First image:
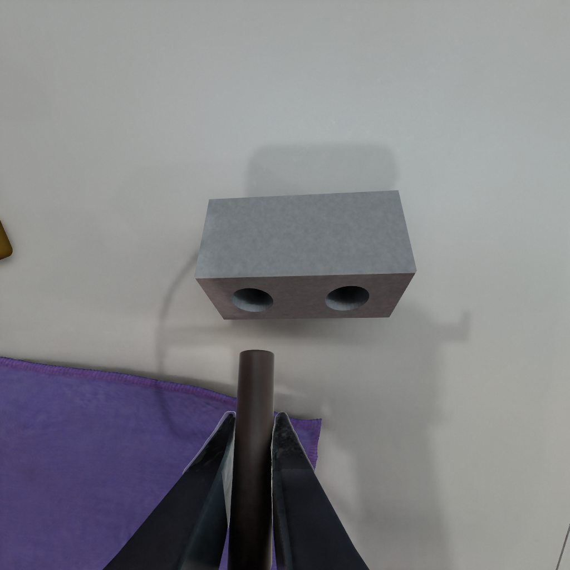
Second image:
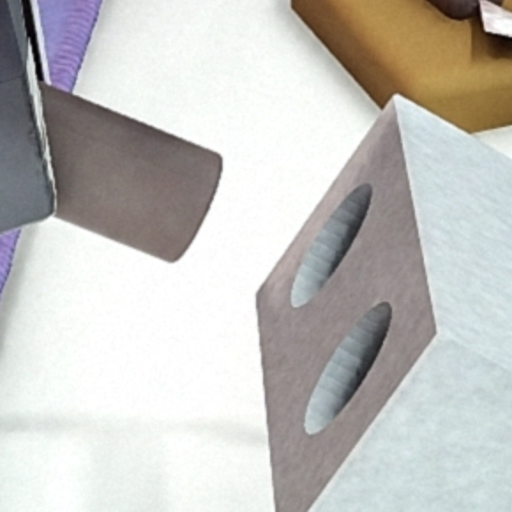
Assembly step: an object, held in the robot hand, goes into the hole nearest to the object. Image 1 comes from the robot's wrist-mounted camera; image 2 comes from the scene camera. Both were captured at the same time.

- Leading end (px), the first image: (257, 353)
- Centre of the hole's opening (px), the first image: (252, 300)
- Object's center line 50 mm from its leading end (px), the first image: (251, 533)
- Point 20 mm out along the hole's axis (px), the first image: (248, 355)
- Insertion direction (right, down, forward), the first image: [0.02, -0.88, 0.48]
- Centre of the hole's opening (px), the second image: (331, 245)
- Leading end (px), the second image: (198, 210)
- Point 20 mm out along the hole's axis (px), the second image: (201, 174)
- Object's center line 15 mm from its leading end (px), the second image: (92, 168)
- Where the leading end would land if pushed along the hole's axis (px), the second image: (316, 274)
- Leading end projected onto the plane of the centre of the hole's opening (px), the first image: (260, 305)
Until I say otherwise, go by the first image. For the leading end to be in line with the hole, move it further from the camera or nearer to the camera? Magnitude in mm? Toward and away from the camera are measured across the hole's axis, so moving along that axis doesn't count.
Nearer, 3 mm
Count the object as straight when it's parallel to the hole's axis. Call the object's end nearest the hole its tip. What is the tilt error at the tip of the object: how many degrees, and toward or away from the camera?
7° toward the camera
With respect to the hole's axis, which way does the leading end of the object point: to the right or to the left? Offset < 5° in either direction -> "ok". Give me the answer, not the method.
ok
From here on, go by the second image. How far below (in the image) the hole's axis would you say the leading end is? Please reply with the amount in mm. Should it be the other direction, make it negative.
4
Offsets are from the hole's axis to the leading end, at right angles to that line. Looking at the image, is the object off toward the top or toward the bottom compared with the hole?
It's off toward the bottom of the image.
